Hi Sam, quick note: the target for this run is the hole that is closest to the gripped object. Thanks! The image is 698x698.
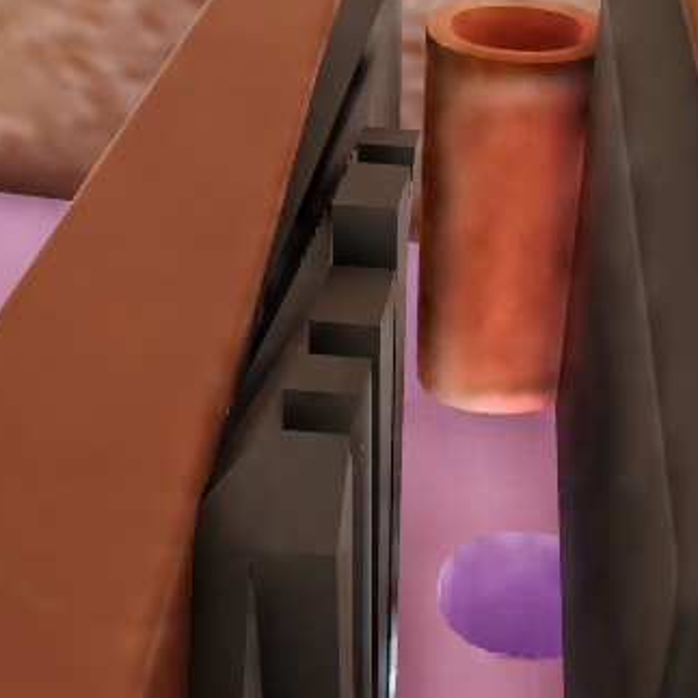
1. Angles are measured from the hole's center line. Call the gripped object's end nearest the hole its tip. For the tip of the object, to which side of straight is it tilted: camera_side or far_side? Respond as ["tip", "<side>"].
["tip", "camera_side"]

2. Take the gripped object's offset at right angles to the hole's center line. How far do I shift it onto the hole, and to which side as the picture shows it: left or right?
3.1 mm to the right

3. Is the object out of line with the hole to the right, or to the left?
left

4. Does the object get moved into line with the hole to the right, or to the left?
right

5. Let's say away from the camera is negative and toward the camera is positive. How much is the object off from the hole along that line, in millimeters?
-4.8 mm
